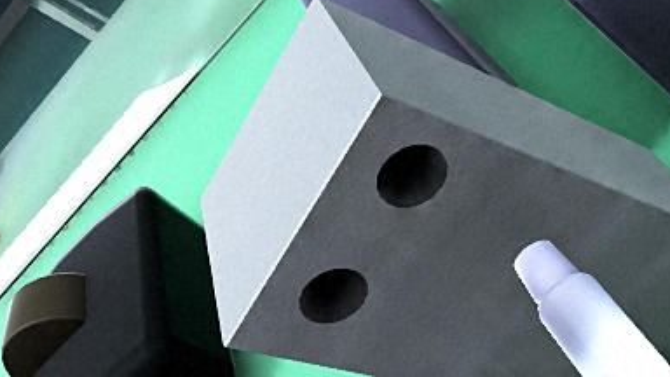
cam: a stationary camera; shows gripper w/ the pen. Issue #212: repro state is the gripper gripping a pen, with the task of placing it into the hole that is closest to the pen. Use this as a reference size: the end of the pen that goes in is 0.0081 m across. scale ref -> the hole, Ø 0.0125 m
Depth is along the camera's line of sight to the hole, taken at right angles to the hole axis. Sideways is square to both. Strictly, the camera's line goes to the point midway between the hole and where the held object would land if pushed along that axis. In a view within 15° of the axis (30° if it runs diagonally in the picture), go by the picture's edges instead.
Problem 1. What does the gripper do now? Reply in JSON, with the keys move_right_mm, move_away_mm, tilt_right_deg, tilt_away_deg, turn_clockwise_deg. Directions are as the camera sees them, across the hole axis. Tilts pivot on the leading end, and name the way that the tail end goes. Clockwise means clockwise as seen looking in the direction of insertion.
{"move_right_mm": -7.9, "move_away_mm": 3.9, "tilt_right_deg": -3, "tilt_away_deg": -10, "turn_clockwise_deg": 0}
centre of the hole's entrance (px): (412, 176)
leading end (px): (533, 256)
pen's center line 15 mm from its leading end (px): (613, 356)
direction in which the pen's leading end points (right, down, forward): [-0.39, -0.52, 0.76]
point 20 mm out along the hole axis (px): (462, 258)
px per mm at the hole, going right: 6.1
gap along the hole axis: 30 mm
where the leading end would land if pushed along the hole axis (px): (442, 134)
